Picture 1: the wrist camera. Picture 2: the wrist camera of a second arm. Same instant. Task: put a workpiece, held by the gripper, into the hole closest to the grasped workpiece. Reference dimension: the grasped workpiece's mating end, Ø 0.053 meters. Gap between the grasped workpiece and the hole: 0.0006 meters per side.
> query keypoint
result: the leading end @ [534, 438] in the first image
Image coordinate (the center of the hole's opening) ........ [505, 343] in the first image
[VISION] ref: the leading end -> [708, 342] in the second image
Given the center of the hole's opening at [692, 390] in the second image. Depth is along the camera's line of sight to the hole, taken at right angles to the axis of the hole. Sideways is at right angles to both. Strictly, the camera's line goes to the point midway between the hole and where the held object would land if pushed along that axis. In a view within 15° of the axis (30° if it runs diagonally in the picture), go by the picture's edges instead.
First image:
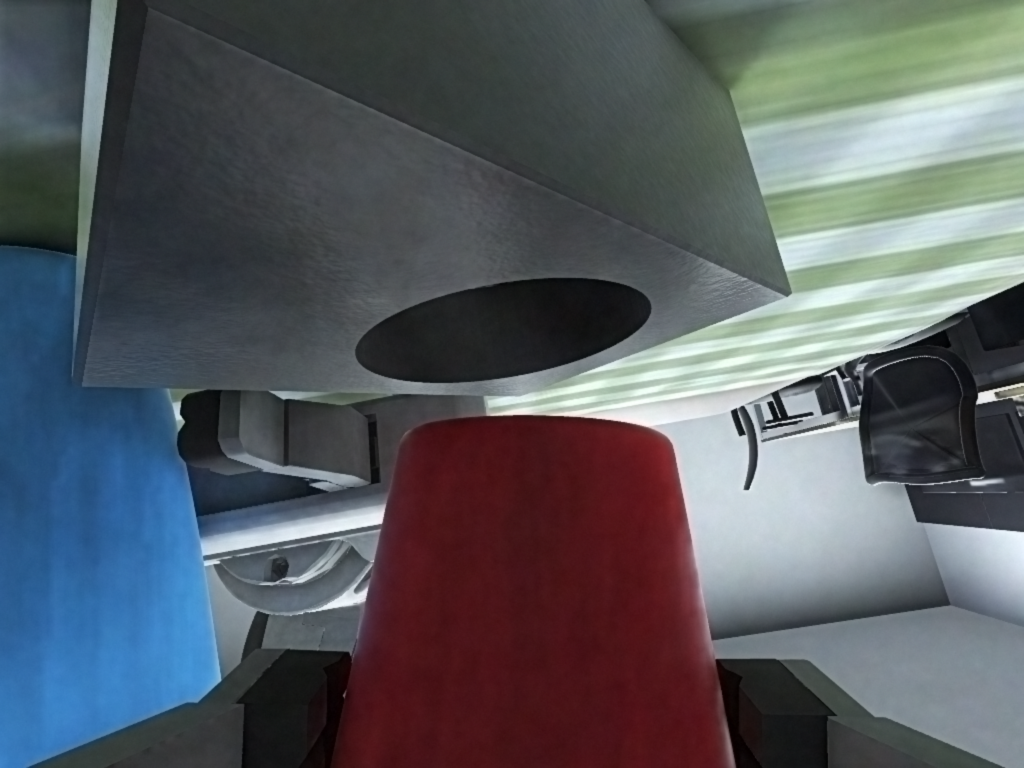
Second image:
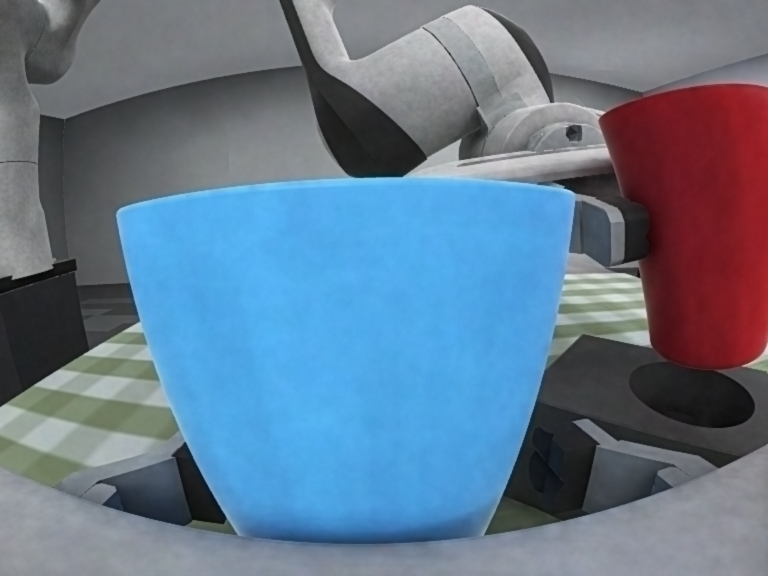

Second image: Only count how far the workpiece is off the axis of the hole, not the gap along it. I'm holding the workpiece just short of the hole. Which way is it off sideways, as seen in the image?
Right.
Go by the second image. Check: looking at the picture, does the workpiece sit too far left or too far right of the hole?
Too far right
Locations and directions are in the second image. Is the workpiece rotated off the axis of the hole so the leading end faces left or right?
right
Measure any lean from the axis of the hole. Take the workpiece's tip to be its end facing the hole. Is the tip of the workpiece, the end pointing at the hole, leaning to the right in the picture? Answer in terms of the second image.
Yes
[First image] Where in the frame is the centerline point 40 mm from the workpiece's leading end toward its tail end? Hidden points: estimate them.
[532, 687]
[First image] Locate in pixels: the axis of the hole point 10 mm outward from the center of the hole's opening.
[514, 395]
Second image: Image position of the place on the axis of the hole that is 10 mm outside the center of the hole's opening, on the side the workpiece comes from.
[699, 365]
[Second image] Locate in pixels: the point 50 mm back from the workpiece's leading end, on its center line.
[704, 201]
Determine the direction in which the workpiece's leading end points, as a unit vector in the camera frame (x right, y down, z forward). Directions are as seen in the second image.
[0.21, 0.96, 0.17]
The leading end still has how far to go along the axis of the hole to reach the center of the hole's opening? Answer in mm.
18.4 mm
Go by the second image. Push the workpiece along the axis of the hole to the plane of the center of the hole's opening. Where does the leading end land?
[697, 389]
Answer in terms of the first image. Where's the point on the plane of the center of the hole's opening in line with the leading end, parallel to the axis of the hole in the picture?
[518, 341]
